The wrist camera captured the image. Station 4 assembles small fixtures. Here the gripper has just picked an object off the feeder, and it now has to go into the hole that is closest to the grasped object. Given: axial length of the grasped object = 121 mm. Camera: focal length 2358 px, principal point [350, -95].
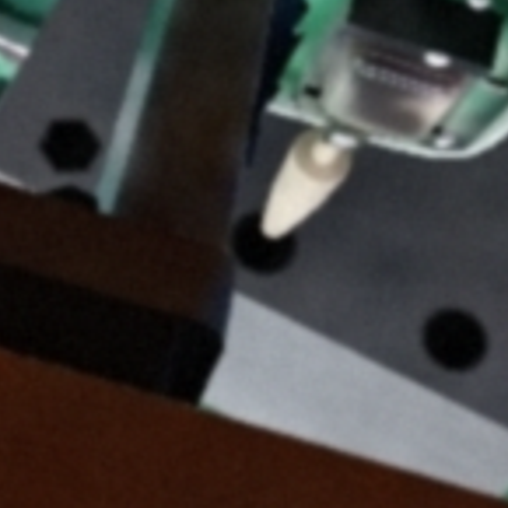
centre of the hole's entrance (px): [262, 242]
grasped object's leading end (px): [273, 227]
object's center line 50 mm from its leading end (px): [383, 65]
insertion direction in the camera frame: [-0.25, 0.45, 0.86]
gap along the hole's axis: 10.3 mm
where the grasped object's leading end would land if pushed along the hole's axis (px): [254, 255]

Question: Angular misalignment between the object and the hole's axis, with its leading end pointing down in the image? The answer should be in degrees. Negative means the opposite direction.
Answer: 0

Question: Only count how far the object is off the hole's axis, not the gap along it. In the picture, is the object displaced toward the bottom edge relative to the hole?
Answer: Yes
